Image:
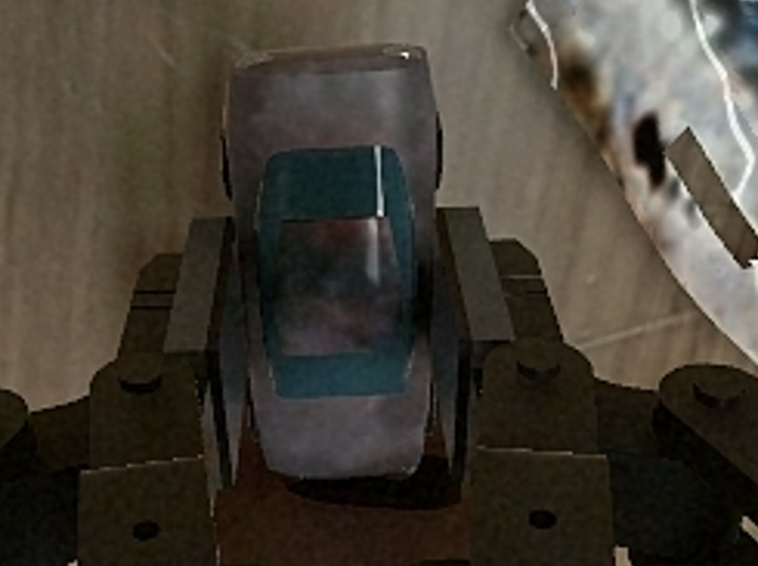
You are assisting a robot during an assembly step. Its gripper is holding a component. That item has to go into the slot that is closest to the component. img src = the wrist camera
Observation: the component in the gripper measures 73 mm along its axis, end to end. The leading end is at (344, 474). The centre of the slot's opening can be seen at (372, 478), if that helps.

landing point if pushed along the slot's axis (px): (342, 481)
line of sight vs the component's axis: 49 deg
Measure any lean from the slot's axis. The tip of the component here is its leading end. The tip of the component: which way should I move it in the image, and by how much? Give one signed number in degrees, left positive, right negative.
9°
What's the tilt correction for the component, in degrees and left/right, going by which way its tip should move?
9° left
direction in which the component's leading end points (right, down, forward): [0.06, 0.76, 0.64]
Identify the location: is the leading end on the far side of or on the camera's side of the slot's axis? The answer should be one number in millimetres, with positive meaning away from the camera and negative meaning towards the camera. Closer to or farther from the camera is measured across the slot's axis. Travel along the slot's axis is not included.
-2.3
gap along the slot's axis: 1.7 mm
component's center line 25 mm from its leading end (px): (339, 353)
